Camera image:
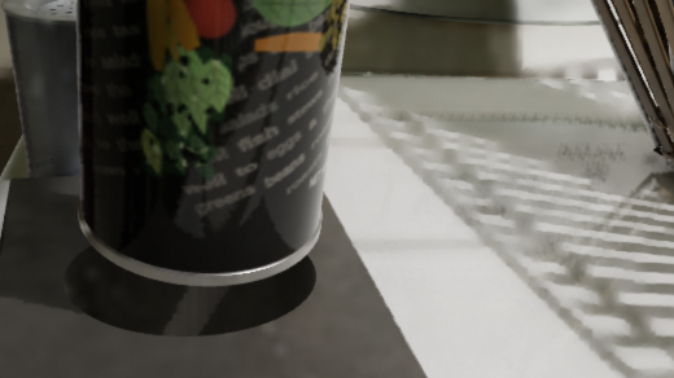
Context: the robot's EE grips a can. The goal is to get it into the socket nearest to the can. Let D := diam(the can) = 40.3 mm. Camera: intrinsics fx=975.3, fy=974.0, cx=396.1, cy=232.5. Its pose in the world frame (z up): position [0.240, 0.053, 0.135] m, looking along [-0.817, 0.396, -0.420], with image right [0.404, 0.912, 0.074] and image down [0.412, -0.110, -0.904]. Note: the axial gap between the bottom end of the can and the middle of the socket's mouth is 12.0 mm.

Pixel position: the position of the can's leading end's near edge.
(202, 288)
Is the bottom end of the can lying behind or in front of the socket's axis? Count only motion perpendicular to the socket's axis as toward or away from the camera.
in front
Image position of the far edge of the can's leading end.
(202, 154)
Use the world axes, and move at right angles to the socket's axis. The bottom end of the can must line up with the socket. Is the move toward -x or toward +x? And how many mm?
2.2 mm -x
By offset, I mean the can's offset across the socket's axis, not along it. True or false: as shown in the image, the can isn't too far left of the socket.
True
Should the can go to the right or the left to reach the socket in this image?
The left
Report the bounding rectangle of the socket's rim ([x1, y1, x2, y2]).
[63, 221, 315, 335]
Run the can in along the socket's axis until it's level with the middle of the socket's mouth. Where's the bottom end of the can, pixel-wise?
(203, 277)
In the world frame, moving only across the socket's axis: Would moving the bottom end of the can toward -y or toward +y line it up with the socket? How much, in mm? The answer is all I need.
1.2 mm -y
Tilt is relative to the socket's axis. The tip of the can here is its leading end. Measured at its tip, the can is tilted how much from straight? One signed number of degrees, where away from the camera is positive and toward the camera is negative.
+10°
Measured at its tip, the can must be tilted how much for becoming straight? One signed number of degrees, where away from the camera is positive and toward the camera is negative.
-10°
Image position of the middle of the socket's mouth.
(193, 272)
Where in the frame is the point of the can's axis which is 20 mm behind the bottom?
(208, 110)
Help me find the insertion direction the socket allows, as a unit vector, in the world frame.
[0.00, 0.00, -1.00]
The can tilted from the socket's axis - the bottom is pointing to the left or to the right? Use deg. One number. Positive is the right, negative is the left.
-3
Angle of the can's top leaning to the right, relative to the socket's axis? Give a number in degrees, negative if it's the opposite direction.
3
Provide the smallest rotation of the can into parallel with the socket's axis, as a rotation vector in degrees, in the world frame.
[1, -10, 0]
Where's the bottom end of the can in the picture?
(202, 214)
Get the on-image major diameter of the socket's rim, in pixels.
252
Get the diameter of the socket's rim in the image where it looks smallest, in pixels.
114
